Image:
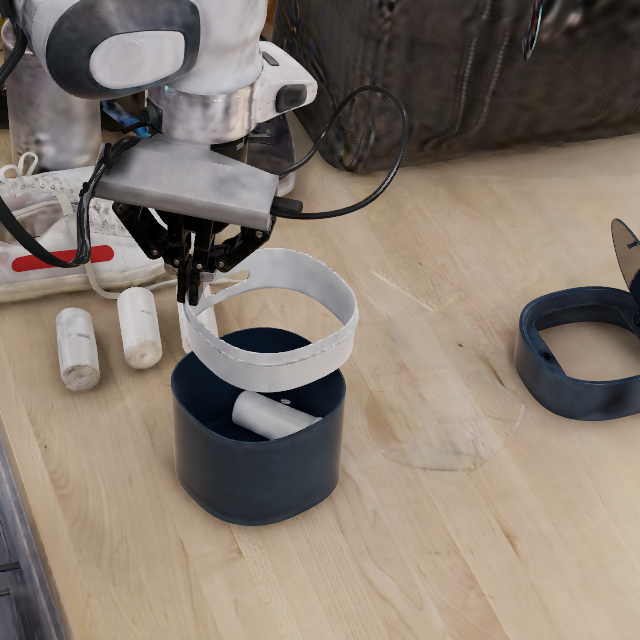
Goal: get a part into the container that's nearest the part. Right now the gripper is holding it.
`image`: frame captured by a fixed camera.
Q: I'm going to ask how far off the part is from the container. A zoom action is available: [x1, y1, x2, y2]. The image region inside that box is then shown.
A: [150, 180, 540, 570]
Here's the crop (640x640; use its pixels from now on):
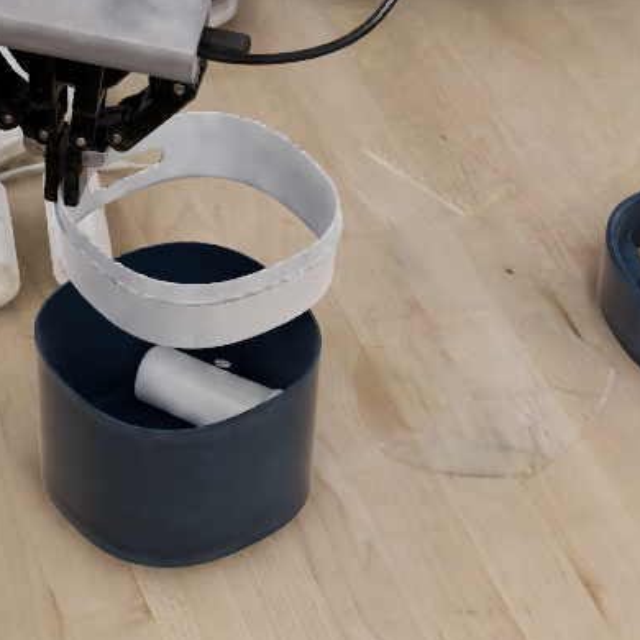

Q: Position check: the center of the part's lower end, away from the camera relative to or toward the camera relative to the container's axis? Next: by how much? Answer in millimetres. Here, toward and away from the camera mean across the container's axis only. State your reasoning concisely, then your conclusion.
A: Bottom at (196,259), container at (177,334)
Gap along the axis ≈ 20.4 mm
Pushed straight in, it lands at (196,290)
Its miss has a component of 43.8 px away from the camera
Scale that way ≈ 1.32 px/mm
Offset = 43.8 / 1.32 = 33.2 mm
Answer: 33.2 mm away

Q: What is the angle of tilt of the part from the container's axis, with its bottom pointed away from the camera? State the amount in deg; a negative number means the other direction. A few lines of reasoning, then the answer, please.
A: If it were straight, the part would be seen about 50° from end-on
It's seen about 50° from end-on
Its top leans 50 - 50 = 0°
Answer: 0

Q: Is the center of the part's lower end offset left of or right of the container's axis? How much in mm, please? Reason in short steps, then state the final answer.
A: Bottom at (196,259), container at (177,334)
Gap along the axis ≈ 20.4 mm
Pushed straight in, it lands at (196,290)
Its miss has a component of 18.2 px right
Scale that way ≈ 2.0 px/mm
Offset = 18.2 / 2.0 = 9.1 mm
Answer: 9.1 mm right
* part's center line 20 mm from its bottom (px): (198,228)
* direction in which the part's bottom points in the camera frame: [-0.05, 0.78, 0.63]
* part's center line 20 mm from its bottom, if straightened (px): (197,229)
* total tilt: 1°
